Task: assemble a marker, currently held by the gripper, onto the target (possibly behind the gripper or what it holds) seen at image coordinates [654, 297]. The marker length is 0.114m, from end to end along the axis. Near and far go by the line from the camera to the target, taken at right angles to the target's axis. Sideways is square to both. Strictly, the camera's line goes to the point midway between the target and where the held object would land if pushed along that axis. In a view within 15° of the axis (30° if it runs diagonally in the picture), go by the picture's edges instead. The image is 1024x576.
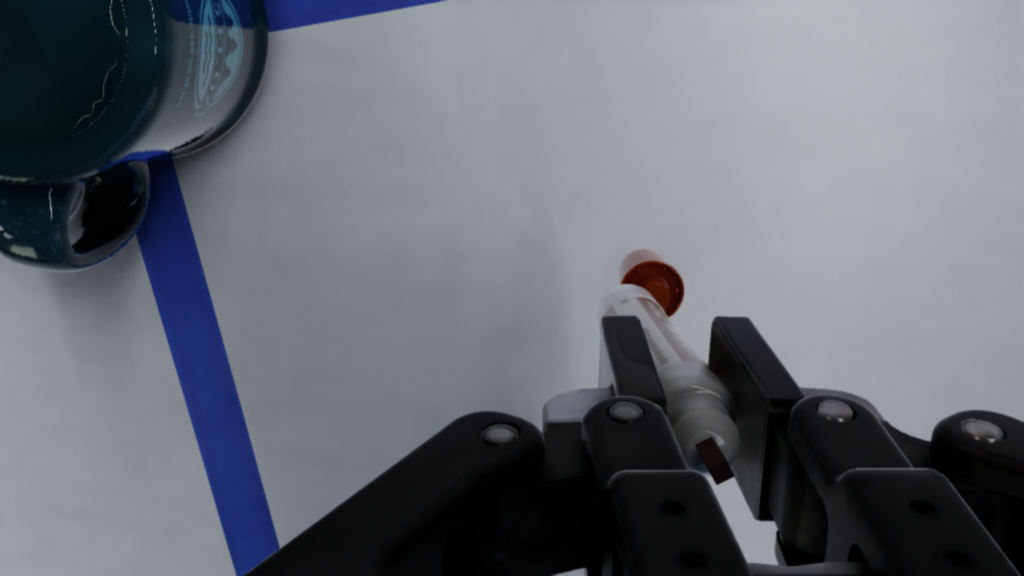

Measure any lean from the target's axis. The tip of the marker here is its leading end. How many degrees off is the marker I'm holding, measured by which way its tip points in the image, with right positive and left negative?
-4°
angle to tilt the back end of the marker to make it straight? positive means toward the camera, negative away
-4°
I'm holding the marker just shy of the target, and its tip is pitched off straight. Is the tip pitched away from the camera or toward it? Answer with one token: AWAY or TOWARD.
AWAY
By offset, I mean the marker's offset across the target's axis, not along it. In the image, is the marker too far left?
Yes
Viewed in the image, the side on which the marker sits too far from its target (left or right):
Left
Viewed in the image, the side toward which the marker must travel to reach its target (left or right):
Right
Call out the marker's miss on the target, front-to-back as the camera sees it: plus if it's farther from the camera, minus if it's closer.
+1.2 mm
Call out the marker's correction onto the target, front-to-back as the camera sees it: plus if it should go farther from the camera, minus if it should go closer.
-1.2 mm
